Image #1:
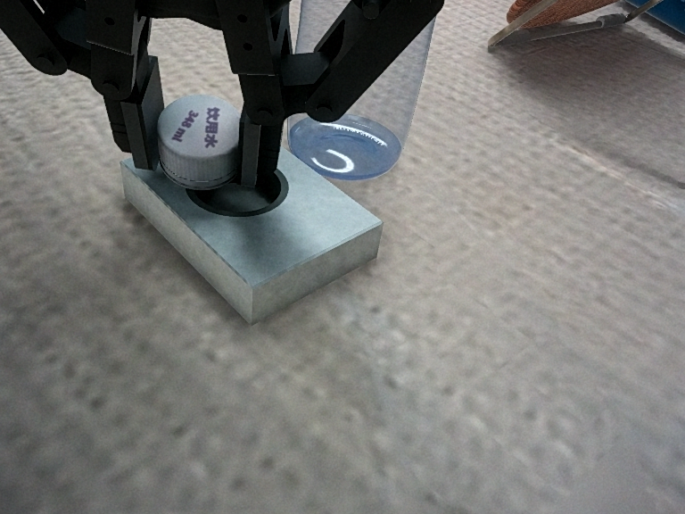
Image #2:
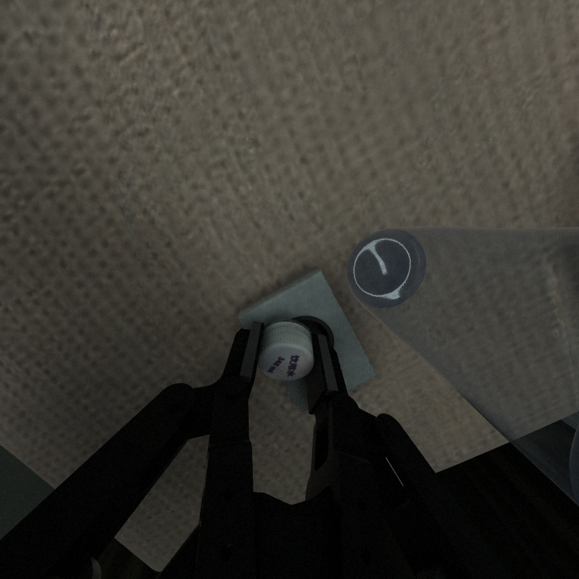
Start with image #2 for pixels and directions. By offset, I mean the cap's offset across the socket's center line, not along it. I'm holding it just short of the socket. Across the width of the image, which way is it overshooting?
To the left.
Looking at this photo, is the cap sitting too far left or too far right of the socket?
It's sitting too far left.
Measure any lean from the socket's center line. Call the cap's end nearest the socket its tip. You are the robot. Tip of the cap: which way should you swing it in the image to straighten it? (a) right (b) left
b
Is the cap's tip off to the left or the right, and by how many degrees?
The right, 3.7°
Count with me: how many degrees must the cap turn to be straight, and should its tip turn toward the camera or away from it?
18.3 degrees, away from the camera.
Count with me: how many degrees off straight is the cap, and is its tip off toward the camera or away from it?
18.3 degrees, toward the camera.
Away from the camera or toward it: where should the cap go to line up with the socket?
Away from it
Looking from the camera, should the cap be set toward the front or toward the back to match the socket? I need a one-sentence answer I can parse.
It should be set toward the back.
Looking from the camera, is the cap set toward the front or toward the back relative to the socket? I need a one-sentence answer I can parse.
It is set toward the front.
